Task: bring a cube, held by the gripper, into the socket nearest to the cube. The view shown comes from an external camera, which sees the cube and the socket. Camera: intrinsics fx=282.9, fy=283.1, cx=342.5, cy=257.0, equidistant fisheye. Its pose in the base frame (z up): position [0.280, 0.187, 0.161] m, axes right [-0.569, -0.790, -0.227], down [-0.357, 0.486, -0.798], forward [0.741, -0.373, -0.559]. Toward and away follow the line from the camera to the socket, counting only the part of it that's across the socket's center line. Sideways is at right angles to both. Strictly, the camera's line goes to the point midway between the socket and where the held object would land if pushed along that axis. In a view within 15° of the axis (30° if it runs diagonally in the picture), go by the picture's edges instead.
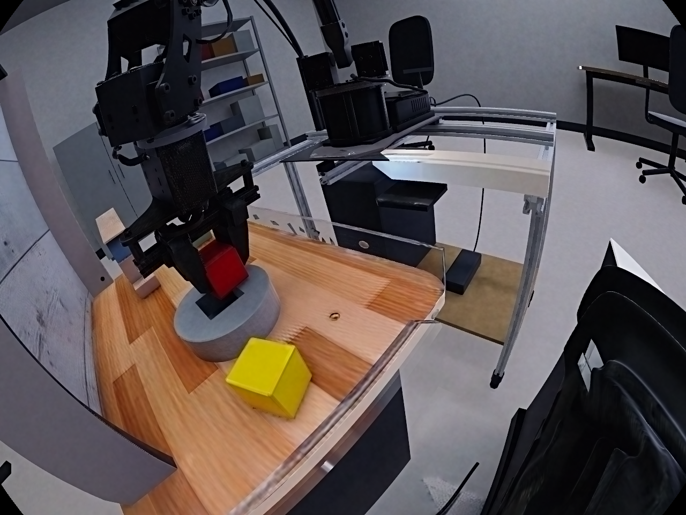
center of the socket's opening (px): (218, 298)
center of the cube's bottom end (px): (225, 283)
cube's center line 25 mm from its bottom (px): (210, 256)
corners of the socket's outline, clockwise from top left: (194, 302), (225, 279), (244, 293), (210, 320)
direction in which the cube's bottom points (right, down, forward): [0.23, 0.80, 0.55]
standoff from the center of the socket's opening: 1.1 mm
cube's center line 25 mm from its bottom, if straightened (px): (210, 256)
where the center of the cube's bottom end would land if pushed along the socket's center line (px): (226, 284)
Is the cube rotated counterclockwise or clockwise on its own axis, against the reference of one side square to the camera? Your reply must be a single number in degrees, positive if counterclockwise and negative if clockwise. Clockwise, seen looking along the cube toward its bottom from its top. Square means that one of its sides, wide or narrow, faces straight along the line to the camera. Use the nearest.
18
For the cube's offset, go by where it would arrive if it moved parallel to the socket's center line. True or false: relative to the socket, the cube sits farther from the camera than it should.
True
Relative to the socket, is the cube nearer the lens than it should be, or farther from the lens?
Farther
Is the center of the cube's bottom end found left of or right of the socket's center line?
right
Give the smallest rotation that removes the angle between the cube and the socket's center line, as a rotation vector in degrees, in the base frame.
[0, -1, 0]
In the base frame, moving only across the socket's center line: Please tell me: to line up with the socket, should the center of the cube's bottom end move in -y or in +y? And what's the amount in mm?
+y, 10.0 mm
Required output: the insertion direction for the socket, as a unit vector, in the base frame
[0.00, 0.00, -1.00]
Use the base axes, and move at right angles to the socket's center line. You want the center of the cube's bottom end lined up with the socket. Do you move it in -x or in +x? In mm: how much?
-x, 11.1 mm
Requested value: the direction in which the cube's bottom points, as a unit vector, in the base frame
[-0.01, 0.00, -1.00]
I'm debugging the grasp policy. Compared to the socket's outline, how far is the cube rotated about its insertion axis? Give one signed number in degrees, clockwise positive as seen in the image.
-6°
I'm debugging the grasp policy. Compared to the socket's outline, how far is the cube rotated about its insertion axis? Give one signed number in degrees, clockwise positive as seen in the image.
-6°
